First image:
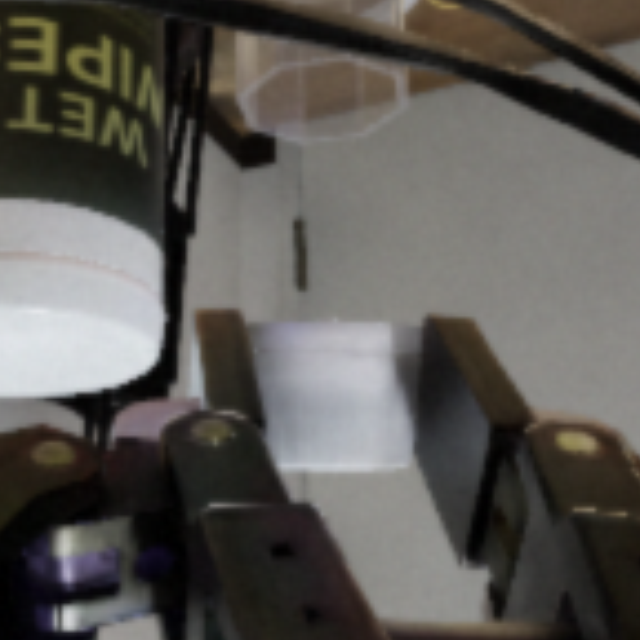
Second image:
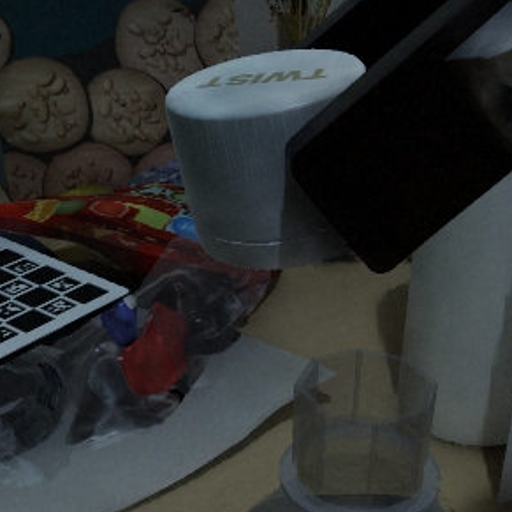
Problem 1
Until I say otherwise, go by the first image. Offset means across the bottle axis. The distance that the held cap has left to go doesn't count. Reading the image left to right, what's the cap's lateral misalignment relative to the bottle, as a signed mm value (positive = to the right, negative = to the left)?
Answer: -1.7 mm
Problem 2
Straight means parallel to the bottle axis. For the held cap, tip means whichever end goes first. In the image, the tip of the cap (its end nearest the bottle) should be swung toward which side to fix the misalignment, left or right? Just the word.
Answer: left
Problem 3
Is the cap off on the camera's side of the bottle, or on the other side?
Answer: the other side
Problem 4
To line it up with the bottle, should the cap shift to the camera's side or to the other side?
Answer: the camera's side
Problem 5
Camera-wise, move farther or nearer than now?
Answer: Nearer
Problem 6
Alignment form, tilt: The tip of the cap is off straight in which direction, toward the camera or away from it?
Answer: The tip is off straight by 14° toward the camera.
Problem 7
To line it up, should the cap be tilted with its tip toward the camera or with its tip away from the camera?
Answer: Tilt it 14° with its tip away from the camera.
